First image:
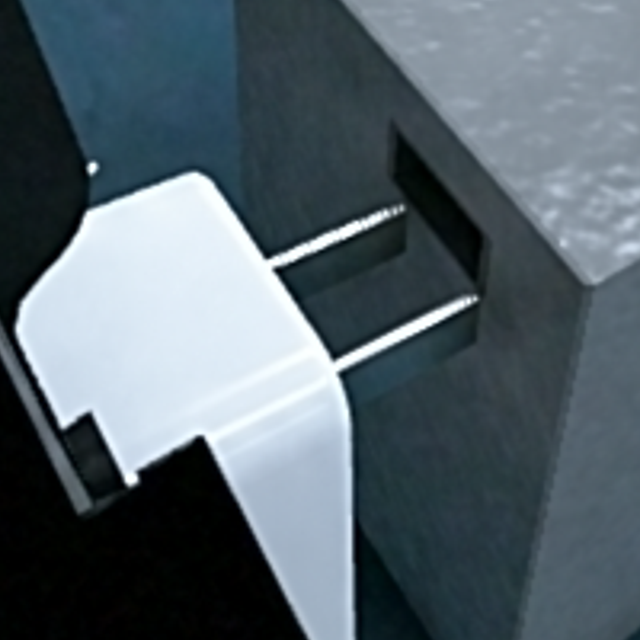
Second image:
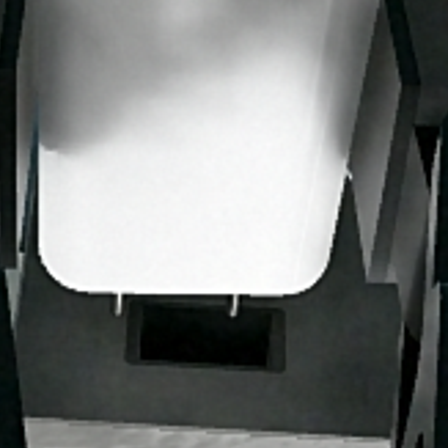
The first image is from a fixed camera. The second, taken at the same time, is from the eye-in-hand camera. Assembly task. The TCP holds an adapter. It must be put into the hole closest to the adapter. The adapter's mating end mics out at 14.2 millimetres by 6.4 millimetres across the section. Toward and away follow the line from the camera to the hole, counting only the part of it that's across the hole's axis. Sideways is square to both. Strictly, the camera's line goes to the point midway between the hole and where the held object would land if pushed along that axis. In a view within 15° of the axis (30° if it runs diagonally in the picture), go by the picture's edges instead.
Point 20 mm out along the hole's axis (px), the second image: [215, 223]
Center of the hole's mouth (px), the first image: [436, 206]
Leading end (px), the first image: [439, 269]
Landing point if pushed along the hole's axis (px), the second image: [173, 302]
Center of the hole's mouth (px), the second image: [205, 335]
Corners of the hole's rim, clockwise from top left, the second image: [140, 304], [273, 312], [273, 367], [136, 359]
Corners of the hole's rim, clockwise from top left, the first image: [396, 128], [483, 235], [477, 285], [393, 179]
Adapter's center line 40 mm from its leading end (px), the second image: [197, 45]
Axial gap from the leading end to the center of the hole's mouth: 1.6 mm
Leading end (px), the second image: [174, 294]
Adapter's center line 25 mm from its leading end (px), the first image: [164, 401]

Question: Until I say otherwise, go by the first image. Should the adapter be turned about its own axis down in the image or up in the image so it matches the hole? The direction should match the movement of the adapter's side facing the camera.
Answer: Down
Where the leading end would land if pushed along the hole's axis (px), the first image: [454, 262]

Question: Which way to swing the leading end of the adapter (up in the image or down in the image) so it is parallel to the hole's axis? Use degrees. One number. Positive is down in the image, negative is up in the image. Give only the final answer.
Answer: -1

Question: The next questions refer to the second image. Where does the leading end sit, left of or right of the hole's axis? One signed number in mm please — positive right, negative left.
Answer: -3.8

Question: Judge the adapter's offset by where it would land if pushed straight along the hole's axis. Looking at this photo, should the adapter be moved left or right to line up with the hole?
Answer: It should be moved right.
